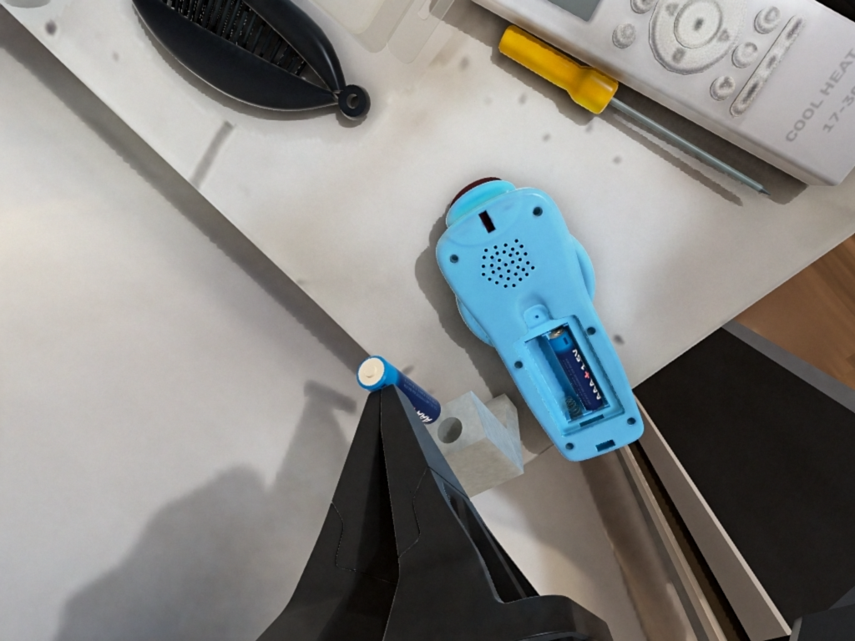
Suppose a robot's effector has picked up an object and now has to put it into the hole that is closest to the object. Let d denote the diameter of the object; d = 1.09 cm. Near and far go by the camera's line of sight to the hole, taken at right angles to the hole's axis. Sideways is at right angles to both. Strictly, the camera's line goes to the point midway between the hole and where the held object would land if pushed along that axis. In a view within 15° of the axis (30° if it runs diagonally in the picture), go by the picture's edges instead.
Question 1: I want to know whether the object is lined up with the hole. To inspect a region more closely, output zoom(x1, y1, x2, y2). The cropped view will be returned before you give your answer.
zoom(380, 350, 500, 470)
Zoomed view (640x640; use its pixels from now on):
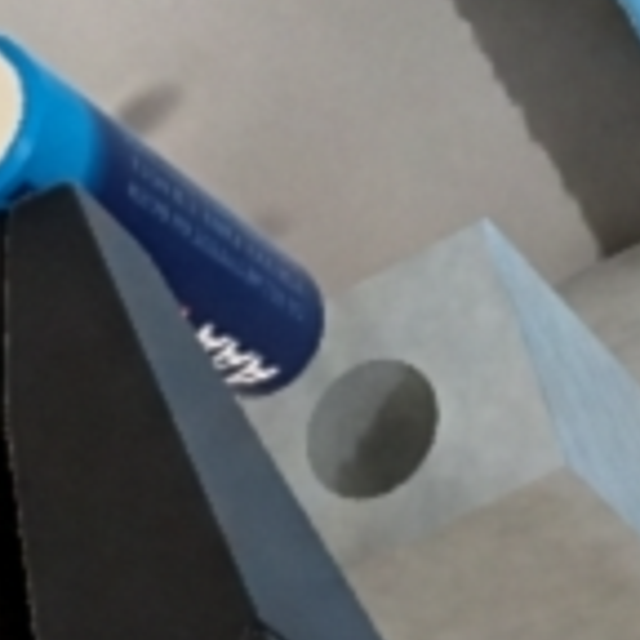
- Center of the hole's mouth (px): (371, 428)
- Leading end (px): (258, 326)
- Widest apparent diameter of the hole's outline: 151 px
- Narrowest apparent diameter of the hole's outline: 121 px
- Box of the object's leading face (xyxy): [191, 254, 327, 400]
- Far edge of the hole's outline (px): (326, 388)
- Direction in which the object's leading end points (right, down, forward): [0.38, 0.43, 0.81]
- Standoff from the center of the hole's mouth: 23.1 mm
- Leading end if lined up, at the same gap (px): (229, 302)
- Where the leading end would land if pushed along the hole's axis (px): (400, 451)
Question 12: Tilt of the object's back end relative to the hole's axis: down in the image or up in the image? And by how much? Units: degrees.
Down, 3°
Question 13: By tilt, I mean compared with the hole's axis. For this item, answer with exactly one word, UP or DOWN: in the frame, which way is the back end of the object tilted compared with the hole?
DOWN
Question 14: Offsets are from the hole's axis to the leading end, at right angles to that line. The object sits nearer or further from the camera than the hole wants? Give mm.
Nearer, 3.7 mm.
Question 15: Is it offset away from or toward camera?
Toward
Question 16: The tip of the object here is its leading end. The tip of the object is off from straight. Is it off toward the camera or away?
away
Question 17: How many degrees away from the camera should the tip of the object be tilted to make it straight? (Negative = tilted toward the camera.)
-13°
